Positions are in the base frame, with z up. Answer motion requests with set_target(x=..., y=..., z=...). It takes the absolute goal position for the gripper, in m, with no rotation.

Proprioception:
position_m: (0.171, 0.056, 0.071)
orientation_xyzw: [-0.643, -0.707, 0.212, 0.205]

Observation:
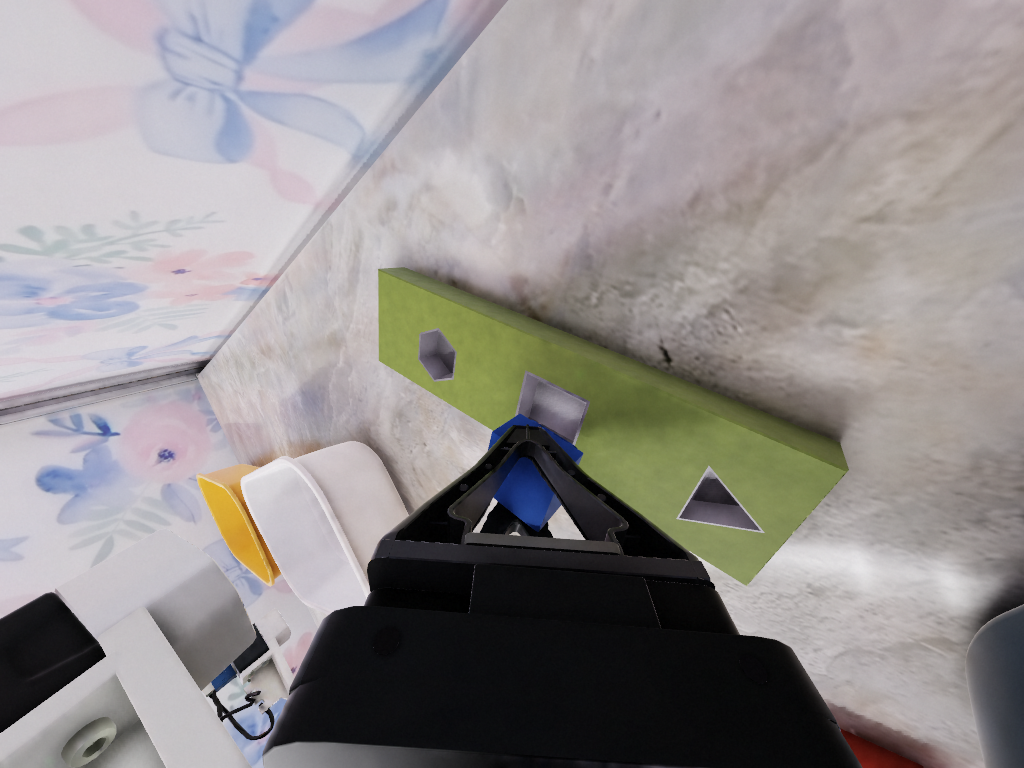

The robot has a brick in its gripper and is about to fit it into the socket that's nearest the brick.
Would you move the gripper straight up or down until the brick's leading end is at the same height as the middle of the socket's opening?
set_target(x=0.171, y=0.056, z=0.053)
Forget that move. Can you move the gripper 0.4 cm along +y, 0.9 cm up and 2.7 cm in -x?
set_target(x=0.144, y=0.060, z=0.080)
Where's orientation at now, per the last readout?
[-0.643, -0.707, 0.212, 0.205]
